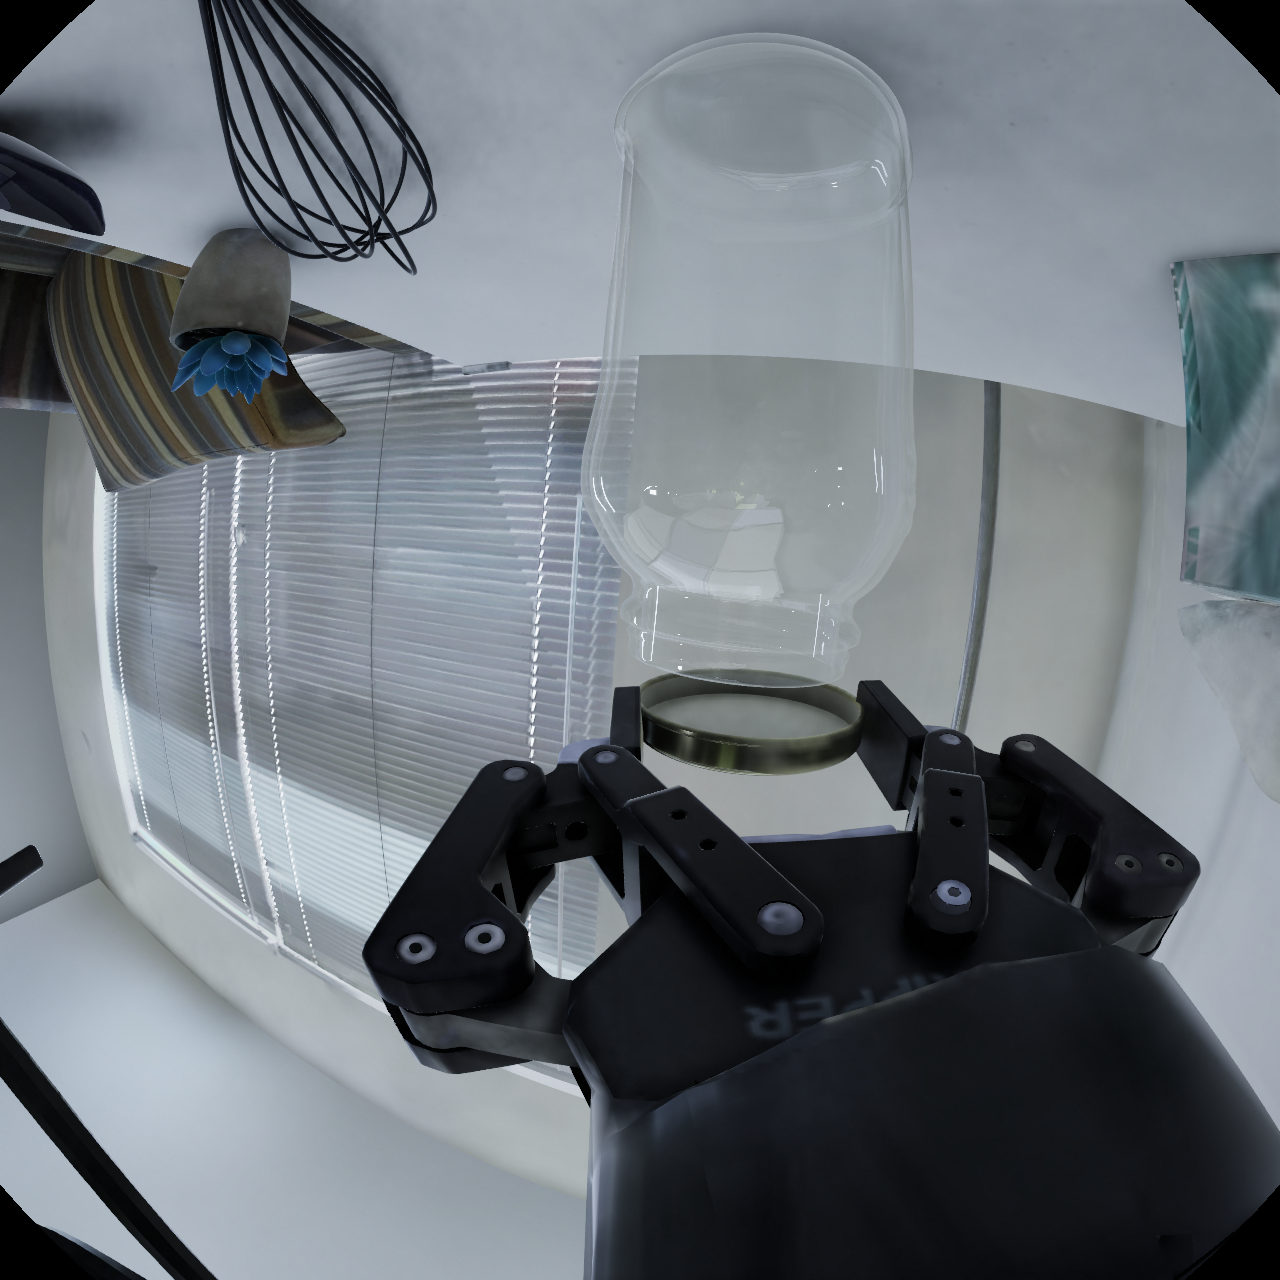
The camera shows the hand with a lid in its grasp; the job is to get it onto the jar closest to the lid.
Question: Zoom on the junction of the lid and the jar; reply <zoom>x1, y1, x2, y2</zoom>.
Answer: <zoom>570, 440, 960, 830</zoom>
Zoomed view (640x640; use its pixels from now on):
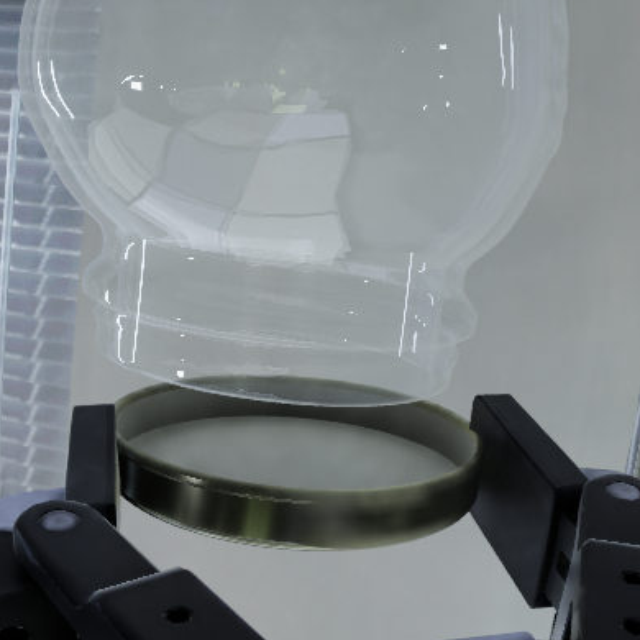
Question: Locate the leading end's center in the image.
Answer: [295, 421]
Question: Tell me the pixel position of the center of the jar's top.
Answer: [272, 360]
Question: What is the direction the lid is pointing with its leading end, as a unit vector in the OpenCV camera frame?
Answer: [0.03, -0.98, -0.21]
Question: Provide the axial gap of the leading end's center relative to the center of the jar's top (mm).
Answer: 12.3
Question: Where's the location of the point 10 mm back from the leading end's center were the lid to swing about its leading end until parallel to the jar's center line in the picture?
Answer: [288, 475]
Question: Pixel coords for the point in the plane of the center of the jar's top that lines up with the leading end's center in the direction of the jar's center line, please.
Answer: [304, 352]
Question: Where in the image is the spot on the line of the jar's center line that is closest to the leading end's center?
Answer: [264, 433]
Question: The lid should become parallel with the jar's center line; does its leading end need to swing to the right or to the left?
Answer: right
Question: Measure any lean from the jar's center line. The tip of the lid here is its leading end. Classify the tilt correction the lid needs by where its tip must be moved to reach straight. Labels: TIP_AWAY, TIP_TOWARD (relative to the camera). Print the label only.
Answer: TIP_AWAY
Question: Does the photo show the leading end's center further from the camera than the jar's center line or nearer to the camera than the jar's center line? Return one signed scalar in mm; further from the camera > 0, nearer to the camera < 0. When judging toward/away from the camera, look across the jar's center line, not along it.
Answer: 10.0
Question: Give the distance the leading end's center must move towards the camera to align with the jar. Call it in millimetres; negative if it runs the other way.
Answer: 10.0
